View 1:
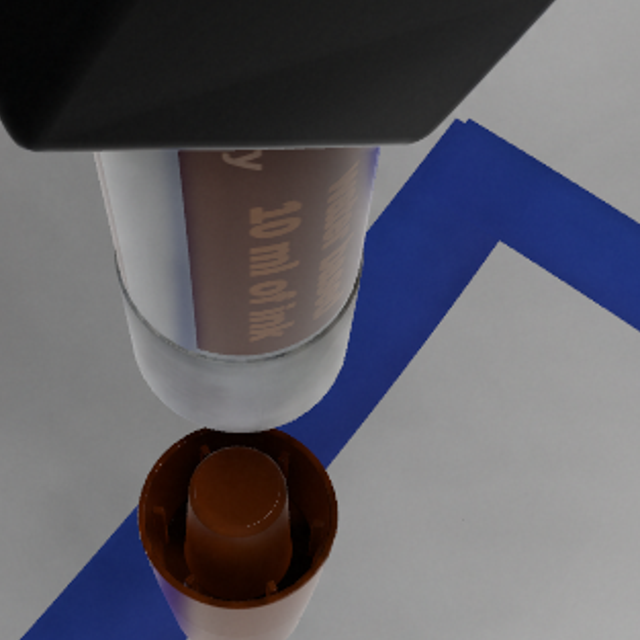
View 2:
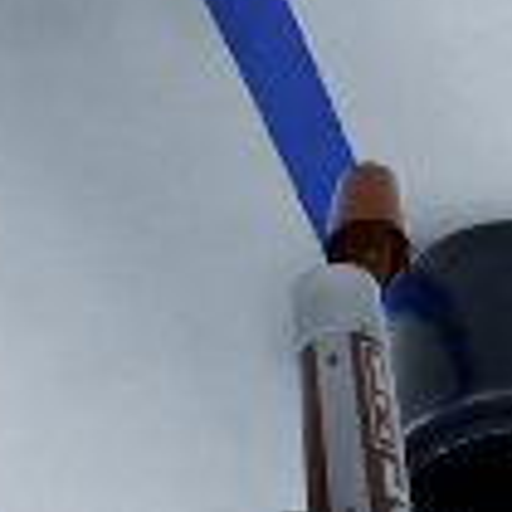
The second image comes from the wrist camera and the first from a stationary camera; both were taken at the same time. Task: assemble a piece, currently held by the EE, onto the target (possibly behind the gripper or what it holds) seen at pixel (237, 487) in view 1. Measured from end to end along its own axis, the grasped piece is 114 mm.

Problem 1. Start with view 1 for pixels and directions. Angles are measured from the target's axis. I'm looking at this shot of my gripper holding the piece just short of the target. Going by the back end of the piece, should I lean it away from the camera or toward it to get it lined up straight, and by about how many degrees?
Away from the camera, 9°

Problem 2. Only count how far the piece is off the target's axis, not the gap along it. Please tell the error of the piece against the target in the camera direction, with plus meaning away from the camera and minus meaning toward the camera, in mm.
+8.2 mm
